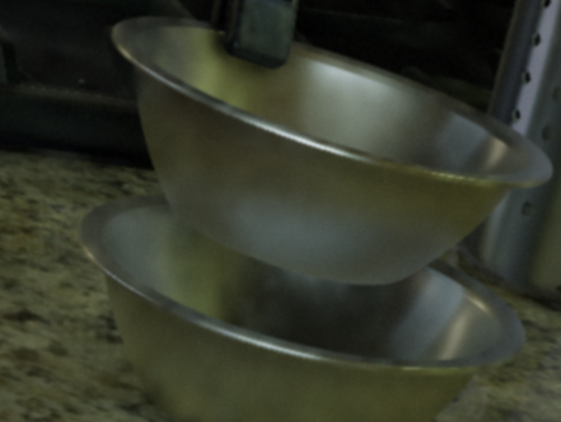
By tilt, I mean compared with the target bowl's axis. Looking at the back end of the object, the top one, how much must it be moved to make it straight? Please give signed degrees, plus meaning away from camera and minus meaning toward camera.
-3°
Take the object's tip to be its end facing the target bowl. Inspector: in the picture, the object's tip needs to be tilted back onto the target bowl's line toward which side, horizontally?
Right
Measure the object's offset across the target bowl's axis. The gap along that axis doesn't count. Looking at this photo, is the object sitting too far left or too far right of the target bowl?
It's sitting too far left.
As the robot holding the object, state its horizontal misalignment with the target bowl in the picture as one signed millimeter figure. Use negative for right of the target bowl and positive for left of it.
+8 mm
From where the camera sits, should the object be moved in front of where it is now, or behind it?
in front
